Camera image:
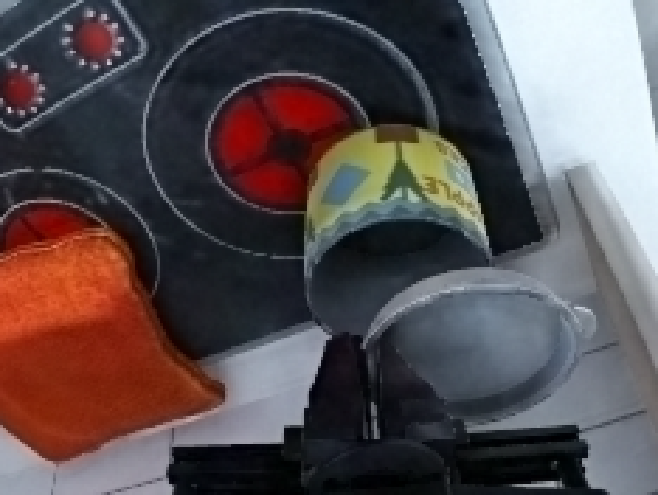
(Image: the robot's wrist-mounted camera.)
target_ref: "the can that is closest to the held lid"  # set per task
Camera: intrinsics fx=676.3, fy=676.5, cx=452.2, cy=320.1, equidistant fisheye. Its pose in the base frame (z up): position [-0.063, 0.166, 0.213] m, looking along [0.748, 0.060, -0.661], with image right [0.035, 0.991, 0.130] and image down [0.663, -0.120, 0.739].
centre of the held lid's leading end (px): [467, 339]
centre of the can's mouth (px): [400, 290]
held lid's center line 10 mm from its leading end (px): [472, 366]
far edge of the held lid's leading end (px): [472, 395]
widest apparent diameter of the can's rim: 180 px
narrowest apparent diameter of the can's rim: 127 px
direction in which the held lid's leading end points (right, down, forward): [-0.13, -0.75, 0.65]
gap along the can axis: 28.8 mm
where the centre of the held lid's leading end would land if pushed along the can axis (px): [454, 270]
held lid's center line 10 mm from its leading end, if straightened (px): [472, 366]
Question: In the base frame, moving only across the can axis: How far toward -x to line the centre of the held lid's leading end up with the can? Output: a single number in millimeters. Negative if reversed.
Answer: -6.0
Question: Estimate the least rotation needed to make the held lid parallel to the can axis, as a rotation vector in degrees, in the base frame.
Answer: [0, -1, 0]
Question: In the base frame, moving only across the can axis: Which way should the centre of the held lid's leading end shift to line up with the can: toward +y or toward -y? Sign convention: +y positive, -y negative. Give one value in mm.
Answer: -17.7
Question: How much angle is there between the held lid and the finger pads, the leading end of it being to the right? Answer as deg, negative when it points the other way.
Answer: 0
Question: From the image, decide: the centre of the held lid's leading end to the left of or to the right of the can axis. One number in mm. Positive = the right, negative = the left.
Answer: 17.9
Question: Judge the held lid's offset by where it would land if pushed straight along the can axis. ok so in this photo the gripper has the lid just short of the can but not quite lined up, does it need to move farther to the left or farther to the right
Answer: farther to the left
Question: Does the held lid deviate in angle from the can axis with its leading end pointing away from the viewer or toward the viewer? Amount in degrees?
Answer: 1 degree toward
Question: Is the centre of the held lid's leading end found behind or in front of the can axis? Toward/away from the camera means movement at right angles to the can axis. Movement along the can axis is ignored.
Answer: in front
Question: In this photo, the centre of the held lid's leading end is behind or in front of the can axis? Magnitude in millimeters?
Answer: 5.3 mm in front
